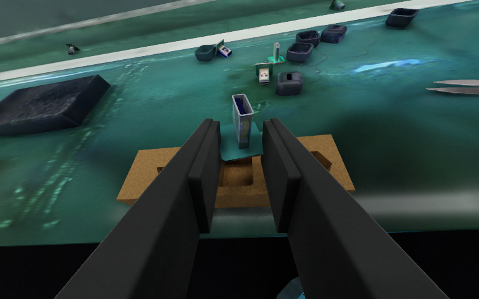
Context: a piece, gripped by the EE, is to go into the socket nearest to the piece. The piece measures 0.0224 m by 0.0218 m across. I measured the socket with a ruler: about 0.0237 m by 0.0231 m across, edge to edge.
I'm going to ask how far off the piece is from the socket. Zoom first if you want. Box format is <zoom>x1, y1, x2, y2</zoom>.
<zoom>200, 50, 350, 200</zoom>
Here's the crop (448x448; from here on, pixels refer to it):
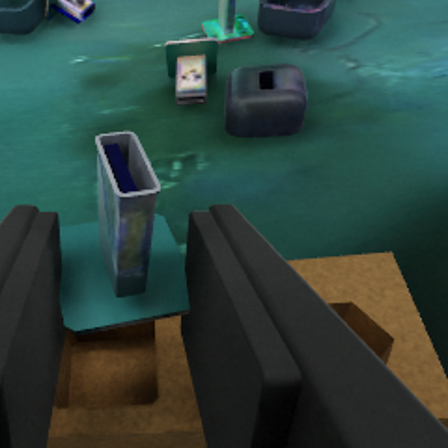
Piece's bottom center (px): (118, 275)
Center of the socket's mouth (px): (105, 356)
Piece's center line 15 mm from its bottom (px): (121, 208)
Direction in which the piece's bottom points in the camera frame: [-0.02, 0.61, 0.79]
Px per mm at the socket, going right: 4.4
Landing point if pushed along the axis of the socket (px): (138, 355)
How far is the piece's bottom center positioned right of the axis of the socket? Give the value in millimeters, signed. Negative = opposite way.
7.1
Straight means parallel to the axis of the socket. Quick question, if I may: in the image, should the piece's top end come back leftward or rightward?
It should come back 10° leftward.
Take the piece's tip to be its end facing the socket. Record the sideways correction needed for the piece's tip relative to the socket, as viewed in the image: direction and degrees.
Right, 10°
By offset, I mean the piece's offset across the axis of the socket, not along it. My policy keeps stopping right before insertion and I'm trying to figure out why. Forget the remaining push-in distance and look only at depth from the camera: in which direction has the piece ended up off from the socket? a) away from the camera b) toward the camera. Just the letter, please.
b
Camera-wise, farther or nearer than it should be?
Nearer
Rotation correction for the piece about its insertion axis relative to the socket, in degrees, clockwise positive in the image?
+15
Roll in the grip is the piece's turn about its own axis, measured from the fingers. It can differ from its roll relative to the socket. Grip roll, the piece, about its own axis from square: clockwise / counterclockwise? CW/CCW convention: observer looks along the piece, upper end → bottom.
Counterclockwise
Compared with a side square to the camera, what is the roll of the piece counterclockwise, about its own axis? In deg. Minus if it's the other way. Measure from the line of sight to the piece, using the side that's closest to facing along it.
16
